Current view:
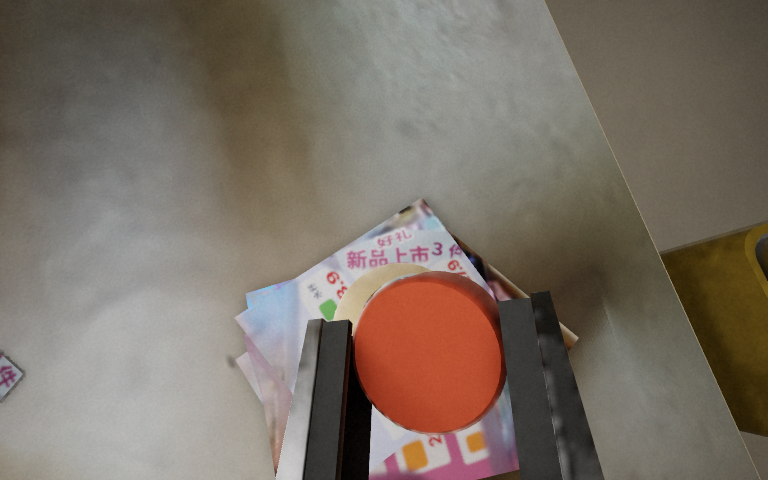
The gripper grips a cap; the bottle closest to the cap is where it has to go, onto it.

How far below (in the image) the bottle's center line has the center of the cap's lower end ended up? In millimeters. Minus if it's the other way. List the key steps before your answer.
Leading end at [438, 339], bottle at [418, 328]
Gap along the axis ≈ 11.3 mm
Pushed straight on, it lands at [431, 339]
Its miss has a component of 10.5 px toward the bottom of the picture
Scale that way ≈ 3.2 px/mm
Offset = 10.5 / 3.2 = 3.3 mm
Final answer: 3.3
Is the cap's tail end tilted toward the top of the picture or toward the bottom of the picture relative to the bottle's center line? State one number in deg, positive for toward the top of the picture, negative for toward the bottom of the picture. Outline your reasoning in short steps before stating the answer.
Leading end at [438, 339]
20 mm back along its center line: [423, 356]
If it were straight, that would be at [455, 338]
The difference has a component of 18.1 px toward the bottom of the picture
At about 4.17 px/mm, that's 18.1 / 4.17 = 4.3 mm
Its tail end leans asin(4.3 / 20) = 12° that way, so its leading end points toward the top of the picture
Final answer: -12
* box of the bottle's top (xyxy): [362, 273, 473, 387]
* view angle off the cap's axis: 17°
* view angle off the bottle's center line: 9°
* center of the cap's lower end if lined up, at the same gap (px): [424, 327]
